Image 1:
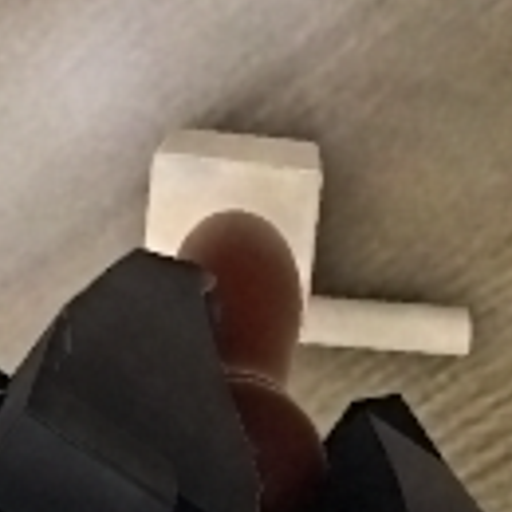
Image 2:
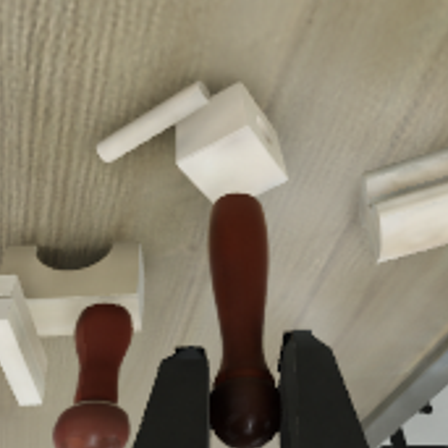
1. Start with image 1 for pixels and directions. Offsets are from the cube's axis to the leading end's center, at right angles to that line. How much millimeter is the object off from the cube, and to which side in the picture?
1.5 mm to the right

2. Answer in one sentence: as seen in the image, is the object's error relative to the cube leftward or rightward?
Its error is rightward.

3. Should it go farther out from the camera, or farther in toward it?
Farther out from the camera, 2.8 mm.

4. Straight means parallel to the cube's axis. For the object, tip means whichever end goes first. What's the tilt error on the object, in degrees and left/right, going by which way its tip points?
4° left

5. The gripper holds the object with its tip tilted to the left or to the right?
The tip is tilted to the left.

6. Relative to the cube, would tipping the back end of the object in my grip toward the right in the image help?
No
